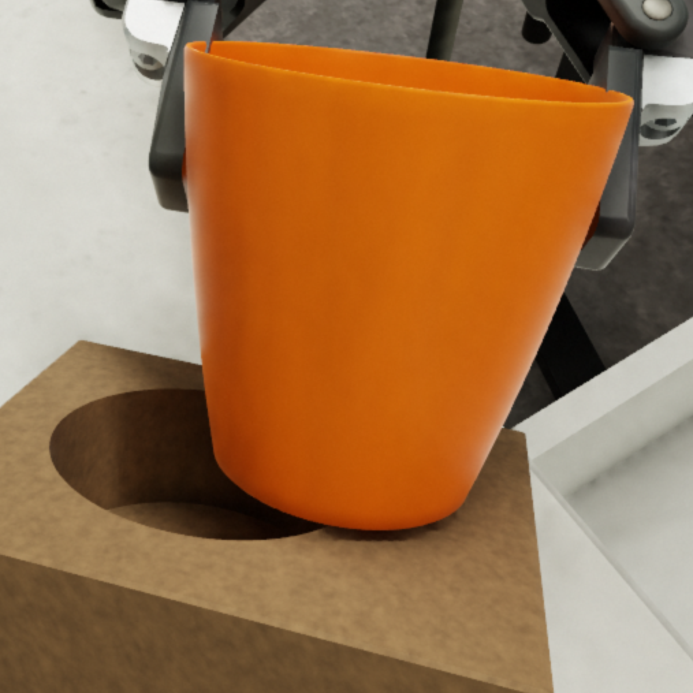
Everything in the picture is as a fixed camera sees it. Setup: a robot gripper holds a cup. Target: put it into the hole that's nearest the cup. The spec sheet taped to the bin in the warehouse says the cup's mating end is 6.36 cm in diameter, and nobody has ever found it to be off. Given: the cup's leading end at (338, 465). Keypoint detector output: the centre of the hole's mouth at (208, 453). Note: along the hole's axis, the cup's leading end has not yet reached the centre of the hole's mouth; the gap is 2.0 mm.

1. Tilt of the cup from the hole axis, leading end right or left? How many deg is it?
right, 0.5°
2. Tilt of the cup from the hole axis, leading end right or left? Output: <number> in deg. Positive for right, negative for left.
0.5
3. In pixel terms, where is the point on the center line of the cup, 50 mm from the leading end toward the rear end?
(376, 224)
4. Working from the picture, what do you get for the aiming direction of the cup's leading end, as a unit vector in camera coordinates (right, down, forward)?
[-0.10, 0.96, 0.28]
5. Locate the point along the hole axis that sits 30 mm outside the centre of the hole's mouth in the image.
(226, 315)
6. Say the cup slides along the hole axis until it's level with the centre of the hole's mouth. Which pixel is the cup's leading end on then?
(336, 474)
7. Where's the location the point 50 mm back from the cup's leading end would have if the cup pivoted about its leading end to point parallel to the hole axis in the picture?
(379, 225)
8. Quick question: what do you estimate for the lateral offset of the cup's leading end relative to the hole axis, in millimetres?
26 mm
